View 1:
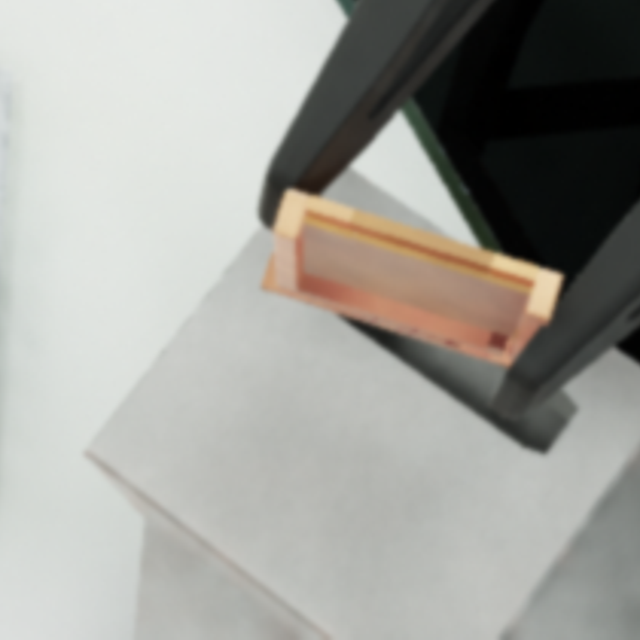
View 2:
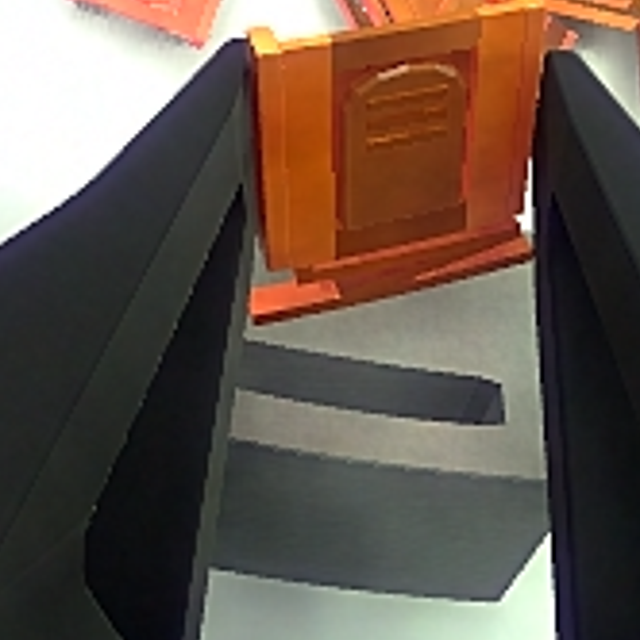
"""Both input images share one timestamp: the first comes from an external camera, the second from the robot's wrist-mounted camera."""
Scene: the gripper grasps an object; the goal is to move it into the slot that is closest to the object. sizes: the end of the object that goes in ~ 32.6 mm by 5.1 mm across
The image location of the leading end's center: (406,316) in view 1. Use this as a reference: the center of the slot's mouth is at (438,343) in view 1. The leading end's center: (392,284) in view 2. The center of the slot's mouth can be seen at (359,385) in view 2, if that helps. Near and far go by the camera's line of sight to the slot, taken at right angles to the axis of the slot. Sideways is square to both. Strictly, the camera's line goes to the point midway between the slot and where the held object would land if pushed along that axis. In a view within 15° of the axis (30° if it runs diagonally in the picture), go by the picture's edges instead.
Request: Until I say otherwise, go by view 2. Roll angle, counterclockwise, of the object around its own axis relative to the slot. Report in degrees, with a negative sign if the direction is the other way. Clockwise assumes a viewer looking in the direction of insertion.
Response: 19.7
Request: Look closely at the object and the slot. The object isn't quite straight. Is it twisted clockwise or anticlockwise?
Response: anticlockwise
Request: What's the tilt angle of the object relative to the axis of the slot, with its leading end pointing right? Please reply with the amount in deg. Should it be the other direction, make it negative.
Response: 12.4
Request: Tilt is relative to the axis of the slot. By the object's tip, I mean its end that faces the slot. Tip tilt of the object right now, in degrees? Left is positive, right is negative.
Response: -12.4°
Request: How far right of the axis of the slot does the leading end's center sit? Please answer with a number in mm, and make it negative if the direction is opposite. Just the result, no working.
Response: -0.6
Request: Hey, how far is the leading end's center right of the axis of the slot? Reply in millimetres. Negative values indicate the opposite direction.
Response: -0.6
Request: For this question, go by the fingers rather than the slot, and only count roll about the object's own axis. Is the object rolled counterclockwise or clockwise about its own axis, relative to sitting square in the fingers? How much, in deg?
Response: Counterclockwise, 21.3°
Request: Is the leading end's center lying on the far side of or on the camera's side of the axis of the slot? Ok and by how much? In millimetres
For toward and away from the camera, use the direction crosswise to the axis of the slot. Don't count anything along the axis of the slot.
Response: Far side, 2.2 mm
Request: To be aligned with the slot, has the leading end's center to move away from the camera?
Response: No
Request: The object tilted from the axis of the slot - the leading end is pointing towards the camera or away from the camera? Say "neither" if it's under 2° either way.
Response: Away
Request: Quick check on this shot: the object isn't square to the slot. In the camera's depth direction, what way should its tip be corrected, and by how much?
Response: Toward the camera, 3.4°
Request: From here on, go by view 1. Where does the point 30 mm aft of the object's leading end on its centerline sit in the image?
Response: (415,264)
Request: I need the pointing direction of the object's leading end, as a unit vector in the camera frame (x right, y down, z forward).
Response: [0.00, 0.31, 0.95]
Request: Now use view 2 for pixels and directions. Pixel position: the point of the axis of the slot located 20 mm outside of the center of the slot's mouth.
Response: (401,276)
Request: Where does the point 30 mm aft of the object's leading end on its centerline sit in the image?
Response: (398,70)
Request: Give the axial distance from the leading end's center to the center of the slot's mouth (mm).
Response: 16.4 mm
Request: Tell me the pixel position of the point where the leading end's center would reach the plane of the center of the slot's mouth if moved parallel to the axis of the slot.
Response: (358,371)
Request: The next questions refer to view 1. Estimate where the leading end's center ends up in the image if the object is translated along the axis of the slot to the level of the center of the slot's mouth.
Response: (427,359)
